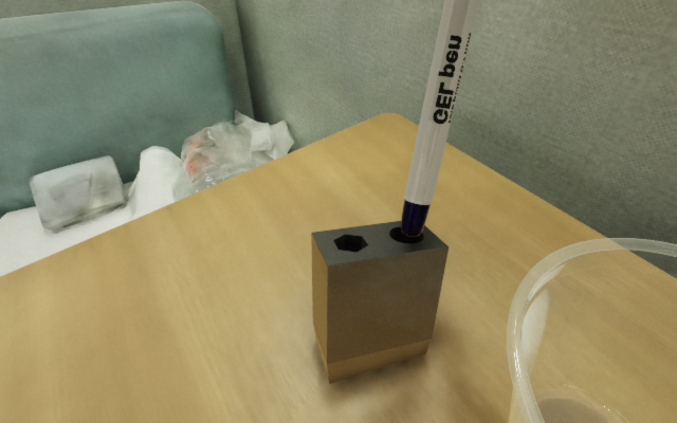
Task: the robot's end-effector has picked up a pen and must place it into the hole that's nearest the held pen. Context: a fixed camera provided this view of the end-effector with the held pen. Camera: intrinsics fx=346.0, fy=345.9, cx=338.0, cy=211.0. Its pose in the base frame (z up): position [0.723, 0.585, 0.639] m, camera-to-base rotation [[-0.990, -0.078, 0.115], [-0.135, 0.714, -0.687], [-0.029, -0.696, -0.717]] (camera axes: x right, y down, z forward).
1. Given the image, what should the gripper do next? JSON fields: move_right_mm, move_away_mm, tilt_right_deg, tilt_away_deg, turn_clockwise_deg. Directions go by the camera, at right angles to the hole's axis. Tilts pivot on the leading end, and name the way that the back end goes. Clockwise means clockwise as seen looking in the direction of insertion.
{"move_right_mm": -1.3, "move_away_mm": 4.1, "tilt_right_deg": -5, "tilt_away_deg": -7, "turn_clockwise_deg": 0}
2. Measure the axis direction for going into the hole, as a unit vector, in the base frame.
[0.00, 0.35, -0.94]
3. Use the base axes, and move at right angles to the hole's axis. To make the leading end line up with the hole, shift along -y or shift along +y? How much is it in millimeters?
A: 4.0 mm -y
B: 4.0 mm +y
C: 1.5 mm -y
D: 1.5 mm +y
A
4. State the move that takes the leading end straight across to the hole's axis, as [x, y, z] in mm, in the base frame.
[0.9, -4.0, -1.5]
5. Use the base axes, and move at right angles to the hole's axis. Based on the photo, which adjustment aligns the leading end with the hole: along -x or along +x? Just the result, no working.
+x
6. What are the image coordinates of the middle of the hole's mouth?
[406, 234]
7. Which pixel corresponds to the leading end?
[409, 234]
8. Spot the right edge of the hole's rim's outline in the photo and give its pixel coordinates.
[424, 237]
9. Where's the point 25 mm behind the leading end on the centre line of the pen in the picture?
[423, 173]
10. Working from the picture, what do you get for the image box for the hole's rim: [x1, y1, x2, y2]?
[389, 226, 424, 243]
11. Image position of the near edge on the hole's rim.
[405, 243]
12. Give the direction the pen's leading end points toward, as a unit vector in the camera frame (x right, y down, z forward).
[-0.14, 0.93, 0.34]
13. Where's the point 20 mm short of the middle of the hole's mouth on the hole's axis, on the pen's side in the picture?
[412, 189]
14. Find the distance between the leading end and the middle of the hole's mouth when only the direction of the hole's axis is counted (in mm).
2.4
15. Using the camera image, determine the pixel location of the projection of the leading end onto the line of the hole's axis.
[407, 229]
